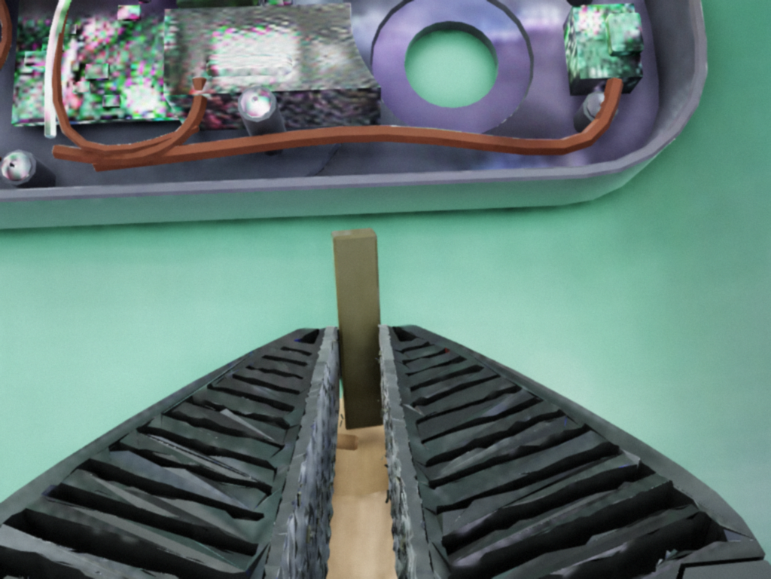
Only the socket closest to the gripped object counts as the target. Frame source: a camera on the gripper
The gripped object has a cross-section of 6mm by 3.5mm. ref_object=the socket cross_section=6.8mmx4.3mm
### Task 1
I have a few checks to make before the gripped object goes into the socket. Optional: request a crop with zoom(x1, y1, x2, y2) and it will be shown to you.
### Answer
zoom(220, 270, 480, 530)
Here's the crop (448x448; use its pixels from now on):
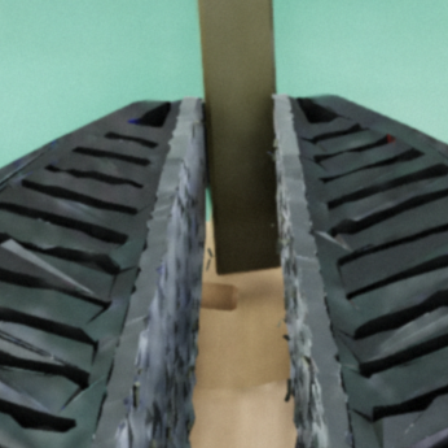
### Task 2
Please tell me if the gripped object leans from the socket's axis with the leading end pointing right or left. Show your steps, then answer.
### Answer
Leading end at (248, 264)
20 mm back along its center line: (236, 52)
If it were straight, that would be at (272, 51)
The difference has a component of 36.0 px left
At about 12.13 px/mm, that's 36.0 / 12.13 = 3.0 mm
Its rear end leans asin(3.0 / 20) = 9° that way, so its leading end points right
Final answer: Right
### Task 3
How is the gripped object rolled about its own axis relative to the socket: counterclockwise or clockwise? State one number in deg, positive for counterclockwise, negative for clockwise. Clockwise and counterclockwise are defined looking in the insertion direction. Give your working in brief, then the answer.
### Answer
Across its leading end, its midline runs from (214, 268) to (281, 259)
Matched to the socket, that would run from (214, 264) to (281, 263)
So it's rolled about 12° counterclockwise
Final answer: 12
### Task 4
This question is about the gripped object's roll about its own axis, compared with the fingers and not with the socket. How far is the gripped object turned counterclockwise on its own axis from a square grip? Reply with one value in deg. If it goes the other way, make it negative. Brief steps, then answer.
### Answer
Across its leading end, its midline runs from (214, 268) to (281, 259)
Square in the fingers, that would run from (214, 265) to (281, 262)
So it's rolled about 10° counterclockwise
Final answer: 10
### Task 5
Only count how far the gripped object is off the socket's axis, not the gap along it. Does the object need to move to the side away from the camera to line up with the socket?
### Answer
No
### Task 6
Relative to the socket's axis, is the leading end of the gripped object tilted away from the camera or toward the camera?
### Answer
Away
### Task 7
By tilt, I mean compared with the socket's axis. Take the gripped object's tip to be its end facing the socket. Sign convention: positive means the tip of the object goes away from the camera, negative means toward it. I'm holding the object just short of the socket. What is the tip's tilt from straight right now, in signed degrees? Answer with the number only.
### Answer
2
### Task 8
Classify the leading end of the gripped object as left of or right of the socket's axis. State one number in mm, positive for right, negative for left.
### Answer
4.0
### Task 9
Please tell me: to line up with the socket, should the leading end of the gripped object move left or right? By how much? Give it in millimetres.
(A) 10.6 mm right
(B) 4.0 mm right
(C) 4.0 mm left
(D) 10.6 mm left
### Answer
C
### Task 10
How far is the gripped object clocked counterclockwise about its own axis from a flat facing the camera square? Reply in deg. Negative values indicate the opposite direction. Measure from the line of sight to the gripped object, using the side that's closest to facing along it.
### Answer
8
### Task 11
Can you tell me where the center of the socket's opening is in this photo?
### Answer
(199, 294)
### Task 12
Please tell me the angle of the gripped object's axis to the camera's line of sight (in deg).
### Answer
58°
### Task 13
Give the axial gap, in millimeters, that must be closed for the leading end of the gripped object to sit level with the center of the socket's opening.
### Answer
3.1 mm
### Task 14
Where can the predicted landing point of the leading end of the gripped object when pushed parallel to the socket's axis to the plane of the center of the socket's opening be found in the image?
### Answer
(244, 294)
